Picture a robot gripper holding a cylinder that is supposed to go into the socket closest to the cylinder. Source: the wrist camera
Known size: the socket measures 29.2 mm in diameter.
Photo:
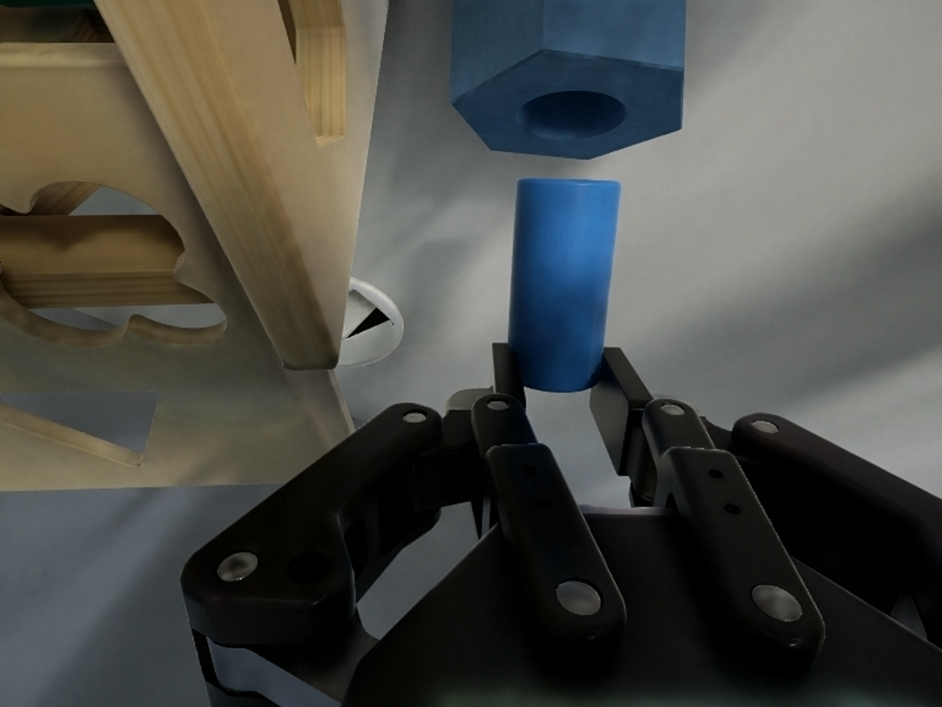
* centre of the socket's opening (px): (570, 117)
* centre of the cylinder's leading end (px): (568, 179)
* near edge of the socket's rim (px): (570, 90)
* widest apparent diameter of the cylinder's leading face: 106 px
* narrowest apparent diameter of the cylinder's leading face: 2 px
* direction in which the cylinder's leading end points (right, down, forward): [0.03, -0.95, -0.31]
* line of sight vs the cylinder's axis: 90 degrees
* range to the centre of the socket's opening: 16.2 cm
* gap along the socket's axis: 15.9 mm
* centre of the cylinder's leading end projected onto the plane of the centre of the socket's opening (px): (570, 121)
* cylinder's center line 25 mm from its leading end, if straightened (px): (565, 270)

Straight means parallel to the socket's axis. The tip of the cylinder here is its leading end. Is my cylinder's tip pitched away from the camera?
No.

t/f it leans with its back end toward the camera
false

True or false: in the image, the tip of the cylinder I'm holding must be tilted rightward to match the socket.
False

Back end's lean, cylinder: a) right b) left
b

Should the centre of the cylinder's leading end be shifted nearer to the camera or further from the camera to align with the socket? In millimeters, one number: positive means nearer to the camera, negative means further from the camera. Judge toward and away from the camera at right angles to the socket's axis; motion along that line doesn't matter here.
2.3

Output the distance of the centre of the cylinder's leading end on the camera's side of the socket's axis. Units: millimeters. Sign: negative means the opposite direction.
-2.3
